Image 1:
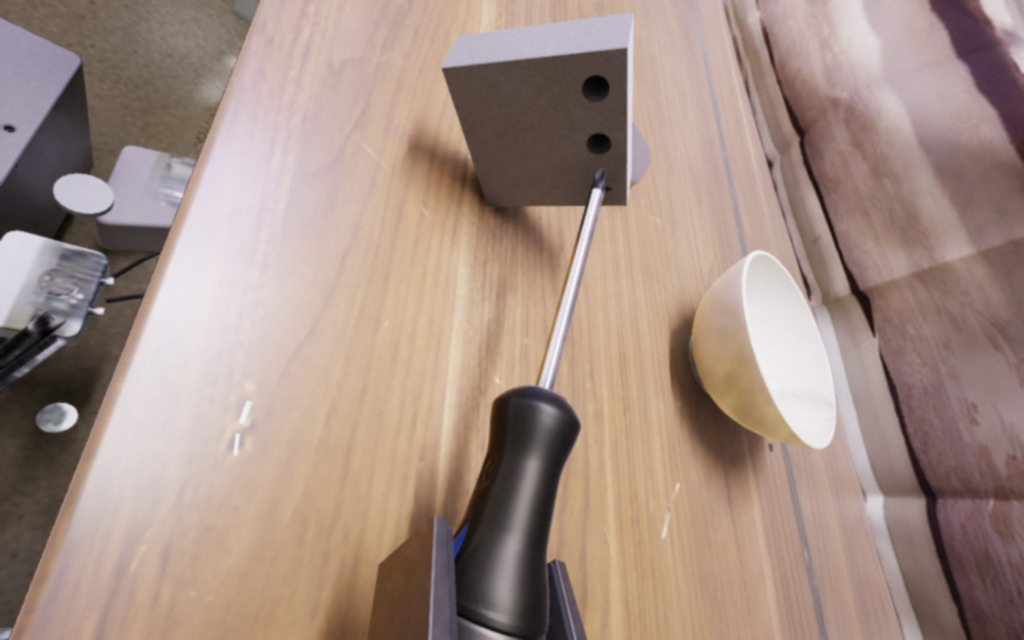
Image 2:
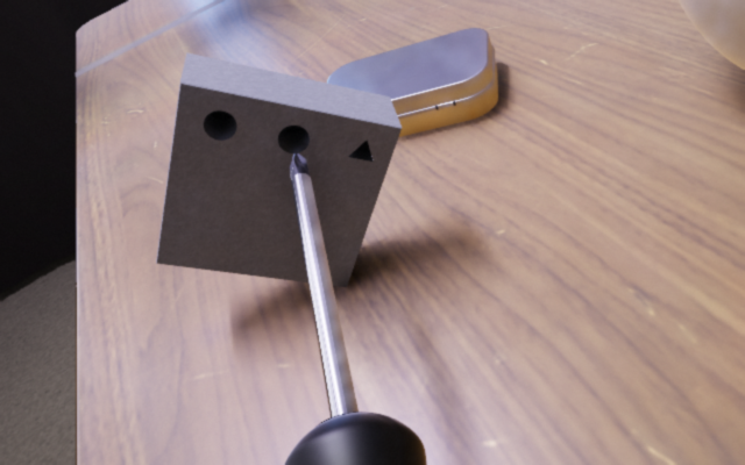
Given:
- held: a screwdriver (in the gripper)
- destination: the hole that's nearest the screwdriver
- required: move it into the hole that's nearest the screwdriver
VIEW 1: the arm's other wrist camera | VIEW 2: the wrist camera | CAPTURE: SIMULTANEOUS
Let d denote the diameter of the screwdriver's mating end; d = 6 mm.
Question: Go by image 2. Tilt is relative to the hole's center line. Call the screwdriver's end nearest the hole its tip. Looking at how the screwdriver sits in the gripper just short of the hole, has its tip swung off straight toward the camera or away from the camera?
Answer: Its tip has swung 6° toward the camera.
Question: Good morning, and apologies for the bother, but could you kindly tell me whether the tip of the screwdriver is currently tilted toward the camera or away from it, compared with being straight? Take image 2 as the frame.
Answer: Toward
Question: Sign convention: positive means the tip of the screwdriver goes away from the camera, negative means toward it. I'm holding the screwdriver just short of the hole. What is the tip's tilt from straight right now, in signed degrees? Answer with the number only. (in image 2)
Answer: -6
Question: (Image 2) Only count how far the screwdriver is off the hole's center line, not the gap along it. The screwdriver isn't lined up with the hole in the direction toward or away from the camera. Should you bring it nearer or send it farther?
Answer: Farther
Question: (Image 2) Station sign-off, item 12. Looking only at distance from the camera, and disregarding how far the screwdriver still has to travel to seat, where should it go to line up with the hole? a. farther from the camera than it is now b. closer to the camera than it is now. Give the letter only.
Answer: a
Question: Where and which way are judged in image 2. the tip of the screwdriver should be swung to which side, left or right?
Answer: right
